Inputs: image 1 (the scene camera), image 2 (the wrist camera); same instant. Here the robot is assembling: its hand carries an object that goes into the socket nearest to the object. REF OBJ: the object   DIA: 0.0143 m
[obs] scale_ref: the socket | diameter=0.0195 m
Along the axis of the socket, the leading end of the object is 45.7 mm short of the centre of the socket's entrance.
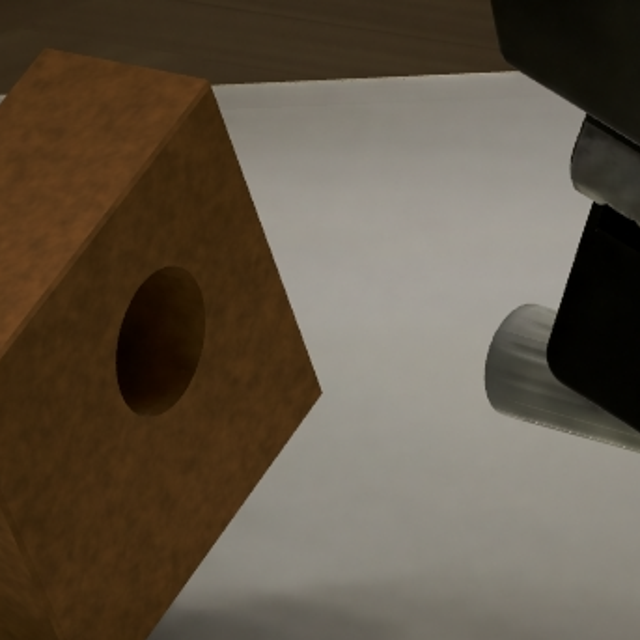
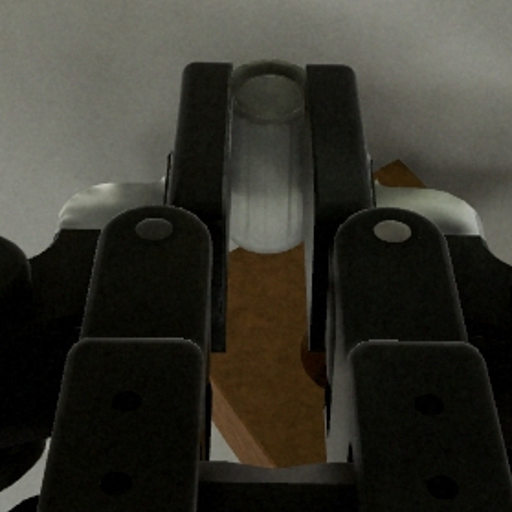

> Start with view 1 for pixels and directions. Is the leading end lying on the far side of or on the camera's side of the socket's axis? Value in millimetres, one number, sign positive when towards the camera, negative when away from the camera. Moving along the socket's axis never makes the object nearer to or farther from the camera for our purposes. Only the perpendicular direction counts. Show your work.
View 1: leading end at (518, 359), socket at (161, 341)
View 2: leading end at (267, 218), socket at (352, 349)
Let g be the gap along the axis, d the offset away from view 1's camera, and s the offset downward in view 1
s ≈ -7.8 mm
In view 1 it looks 43.2 mm out along the axis: 0.84 g + 0.55 d = 43.2
In view 2 it looks -11.3 mm across the axis (right is positive): -0.93 d + 0.36 s = -11.3
Solving: g = 45.4 mm, d = 9.1 mm
Answer: -9.1

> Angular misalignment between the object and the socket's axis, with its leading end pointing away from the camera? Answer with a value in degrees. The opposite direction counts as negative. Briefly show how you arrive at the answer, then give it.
If it were straight, the object would be seen about 61° from end-on
It's seen about 55° from end-on
Its back end leans 61 - 55 = 6° towards the camera, so its leading end points away from the camera
Answer: 6

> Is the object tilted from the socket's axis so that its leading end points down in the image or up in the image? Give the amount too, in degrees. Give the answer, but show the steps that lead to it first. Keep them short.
Leading end at (518, 359)
10 mm back along its center line: (583, 378)
If it were straight, that would be at (588, 375)
The difference has a component of 4.0 px down in the image
At about 8.23 px/mm, that's 4.0 / 8.23 = 0.5 mm
Its back end leans asin(0.5 / 10) = 3° that way, so its leading end points up in the image
Answer: up, 3°
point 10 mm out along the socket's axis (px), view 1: (226, 356)
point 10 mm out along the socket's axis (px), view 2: (349, 319)
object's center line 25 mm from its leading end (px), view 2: (269, 104)
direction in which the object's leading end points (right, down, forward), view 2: [-0.01, 0.65, 0.76]
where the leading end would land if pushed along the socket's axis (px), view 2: (292, 373)
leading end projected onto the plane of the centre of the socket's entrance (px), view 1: (213, 290)

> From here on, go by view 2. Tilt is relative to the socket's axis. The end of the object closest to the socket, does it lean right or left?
It leans left.

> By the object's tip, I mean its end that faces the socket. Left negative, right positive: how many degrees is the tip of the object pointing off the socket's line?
-7°
